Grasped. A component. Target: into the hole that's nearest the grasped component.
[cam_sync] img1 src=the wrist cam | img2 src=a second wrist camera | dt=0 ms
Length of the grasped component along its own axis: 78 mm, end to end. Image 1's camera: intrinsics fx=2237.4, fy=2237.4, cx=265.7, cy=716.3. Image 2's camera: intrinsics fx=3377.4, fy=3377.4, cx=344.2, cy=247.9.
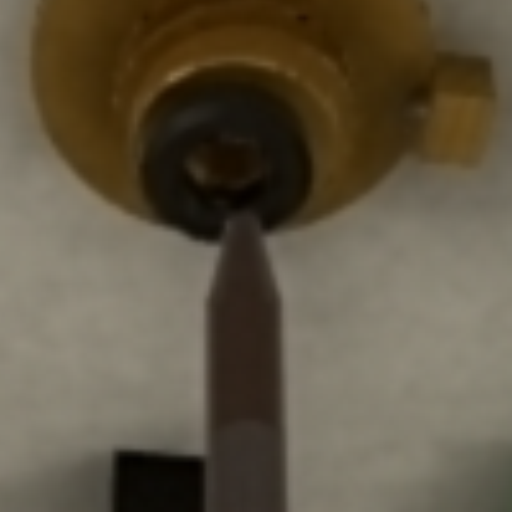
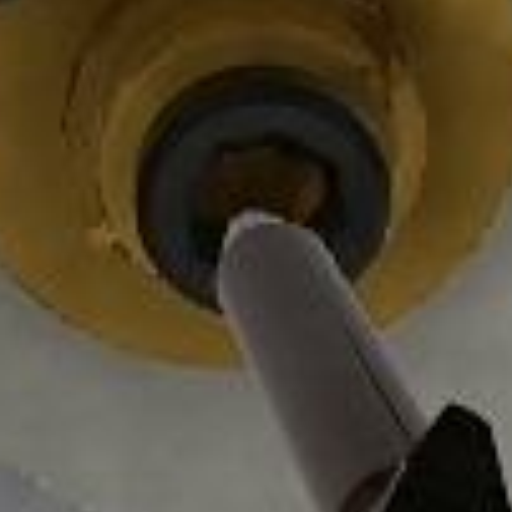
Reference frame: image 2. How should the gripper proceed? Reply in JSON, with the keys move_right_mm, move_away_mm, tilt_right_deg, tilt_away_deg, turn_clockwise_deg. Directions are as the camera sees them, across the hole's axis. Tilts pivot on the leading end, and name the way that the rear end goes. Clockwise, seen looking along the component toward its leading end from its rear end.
{"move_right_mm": 1.1, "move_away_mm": 1.1, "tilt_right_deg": -5, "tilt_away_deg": 7, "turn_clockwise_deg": 0}
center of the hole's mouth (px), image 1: (227, 182)
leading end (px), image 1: (243, 223)
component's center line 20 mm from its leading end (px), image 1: (245, 377)
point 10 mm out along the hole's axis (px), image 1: (228, 244)
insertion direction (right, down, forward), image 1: [-0.03, -0.77, 0.64]
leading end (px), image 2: (251, 234)
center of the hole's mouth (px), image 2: (264, 209)
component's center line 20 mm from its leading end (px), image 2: (296, 320)
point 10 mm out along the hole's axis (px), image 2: (274, 266)
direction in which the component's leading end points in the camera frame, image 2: [-0.16, -0.27, 0.95]
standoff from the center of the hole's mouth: 6.5 mm
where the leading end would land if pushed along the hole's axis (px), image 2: (245, 197)
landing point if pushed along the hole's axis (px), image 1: (242, 184)
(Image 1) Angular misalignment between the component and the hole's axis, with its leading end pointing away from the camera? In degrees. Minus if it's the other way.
-8.6
